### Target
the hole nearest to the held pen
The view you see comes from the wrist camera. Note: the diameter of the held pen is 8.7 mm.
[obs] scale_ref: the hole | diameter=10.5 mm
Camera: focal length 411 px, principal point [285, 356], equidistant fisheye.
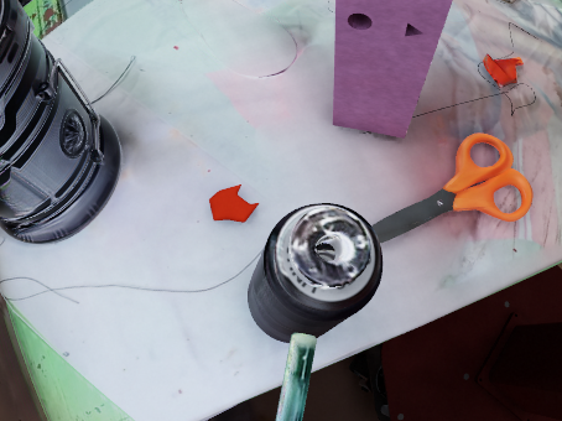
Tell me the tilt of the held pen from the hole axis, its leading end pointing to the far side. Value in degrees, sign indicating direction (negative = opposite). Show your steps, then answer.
If it were straight, the held pen would be seen about 87° from end-on
It's seen about 87° from end-on
Its tail end leans 87 - 87 = 0°
So: 0
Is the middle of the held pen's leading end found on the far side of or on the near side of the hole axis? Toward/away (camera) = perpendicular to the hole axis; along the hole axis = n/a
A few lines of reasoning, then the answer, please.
Leading end at [304, 334], hole at [359, 21]
Gap along the axis ≈ 137.7 mm
Pushed straight in, it lands at [360, 26]
Its miss has a component of 4.0 px to the far side
Scale that way ≈ 1.51 px/mm
Offset = 4.0 / 1.51 = 2.6 mm
So: far side
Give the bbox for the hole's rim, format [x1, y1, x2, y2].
[347, 13, 372, 29]
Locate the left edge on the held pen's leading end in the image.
[291, 332]
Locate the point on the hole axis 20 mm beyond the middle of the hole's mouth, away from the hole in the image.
[354, 51]
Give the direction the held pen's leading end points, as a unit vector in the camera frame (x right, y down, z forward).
[0.18, -0.98, -0.01]
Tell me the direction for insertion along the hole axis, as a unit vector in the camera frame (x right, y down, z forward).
[0.19, -0.98, -0.01]
